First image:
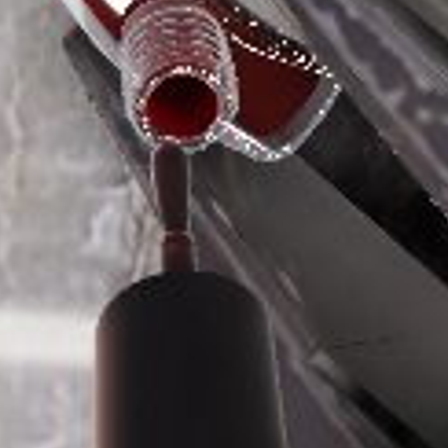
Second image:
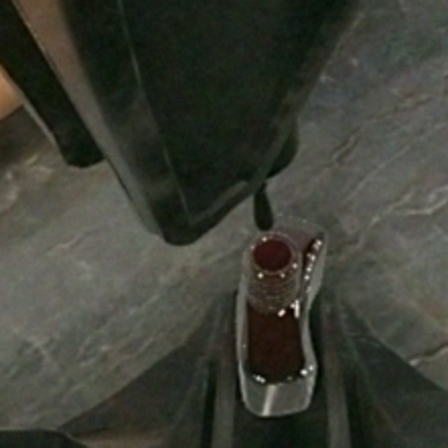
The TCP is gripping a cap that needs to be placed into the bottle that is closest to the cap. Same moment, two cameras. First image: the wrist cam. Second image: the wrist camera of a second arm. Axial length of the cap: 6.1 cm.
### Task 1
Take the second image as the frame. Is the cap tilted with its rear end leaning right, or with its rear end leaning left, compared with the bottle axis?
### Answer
left
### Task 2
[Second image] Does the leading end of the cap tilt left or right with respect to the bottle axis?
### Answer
right
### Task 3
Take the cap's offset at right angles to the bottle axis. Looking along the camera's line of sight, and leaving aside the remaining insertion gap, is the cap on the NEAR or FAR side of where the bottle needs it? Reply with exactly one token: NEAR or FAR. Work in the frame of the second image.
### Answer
FAR
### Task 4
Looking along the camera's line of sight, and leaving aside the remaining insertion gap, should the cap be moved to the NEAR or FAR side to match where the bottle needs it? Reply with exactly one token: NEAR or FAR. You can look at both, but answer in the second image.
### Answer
NEAR
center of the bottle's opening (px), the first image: (182,107)
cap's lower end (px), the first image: (169,154)
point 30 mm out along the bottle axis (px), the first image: (196,288)
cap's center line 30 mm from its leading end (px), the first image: (183,383)
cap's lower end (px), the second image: (265,224)
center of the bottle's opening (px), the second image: (272,254)
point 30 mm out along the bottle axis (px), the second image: (267,153)
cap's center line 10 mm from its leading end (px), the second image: (259,195)
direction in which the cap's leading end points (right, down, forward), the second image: [0.09, 0.41, 0.91]
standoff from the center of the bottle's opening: 8.8 mm
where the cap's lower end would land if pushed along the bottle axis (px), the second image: (266,249)
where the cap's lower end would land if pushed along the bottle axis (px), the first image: (166,108)
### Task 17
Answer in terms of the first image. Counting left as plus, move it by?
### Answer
-1.6 mm
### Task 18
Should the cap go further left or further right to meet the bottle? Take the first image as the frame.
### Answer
right
